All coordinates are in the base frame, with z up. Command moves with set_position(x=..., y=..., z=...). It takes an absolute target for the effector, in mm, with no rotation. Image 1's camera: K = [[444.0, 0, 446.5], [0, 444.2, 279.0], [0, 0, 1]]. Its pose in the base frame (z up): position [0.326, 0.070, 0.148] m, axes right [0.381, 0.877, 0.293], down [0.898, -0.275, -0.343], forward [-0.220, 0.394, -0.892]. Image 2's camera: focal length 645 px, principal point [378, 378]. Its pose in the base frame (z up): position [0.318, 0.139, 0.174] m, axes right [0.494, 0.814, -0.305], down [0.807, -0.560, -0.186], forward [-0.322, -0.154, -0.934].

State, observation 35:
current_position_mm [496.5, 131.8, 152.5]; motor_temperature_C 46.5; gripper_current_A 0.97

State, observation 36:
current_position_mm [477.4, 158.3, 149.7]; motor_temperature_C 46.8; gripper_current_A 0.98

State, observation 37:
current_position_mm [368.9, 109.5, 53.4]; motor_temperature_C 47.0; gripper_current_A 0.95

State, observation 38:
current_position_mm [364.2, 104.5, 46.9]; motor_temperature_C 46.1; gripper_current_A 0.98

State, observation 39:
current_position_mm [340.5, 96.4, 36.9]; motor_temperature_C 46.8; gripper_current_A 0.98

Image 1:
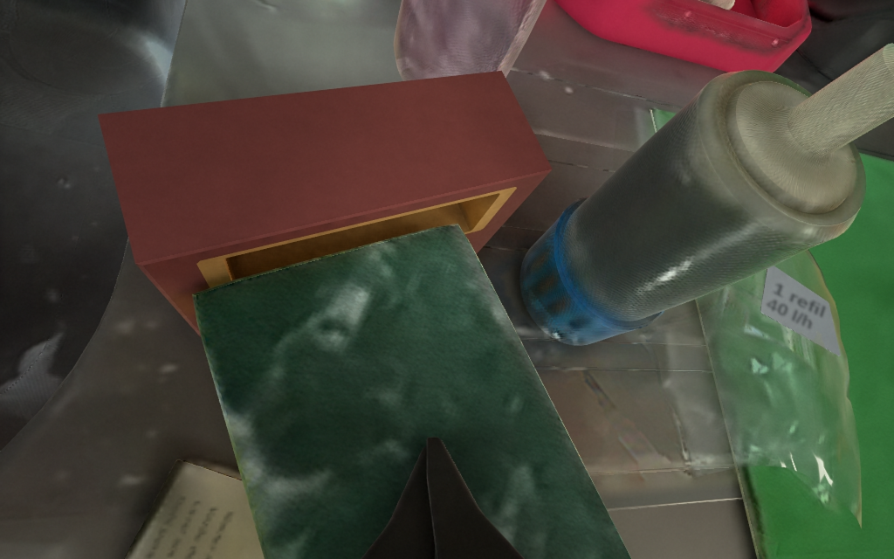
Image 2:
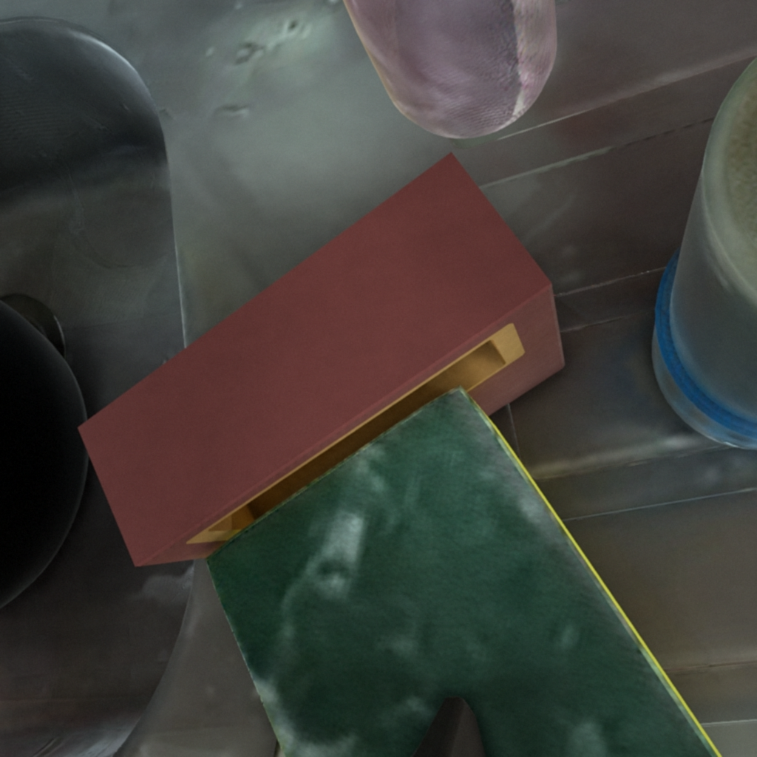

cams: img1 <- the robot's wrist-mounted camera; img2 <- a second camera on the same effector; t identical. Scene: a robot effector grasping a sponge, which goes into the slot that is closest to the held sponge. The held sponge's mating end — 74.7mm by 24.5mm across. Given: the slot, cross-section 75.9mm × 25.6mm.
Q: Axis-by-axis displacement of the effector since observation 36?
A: [-136.9, -61.9, -112.8]

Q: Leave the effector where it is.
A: set_position(x=340.5, y=96.4, z=36.9)
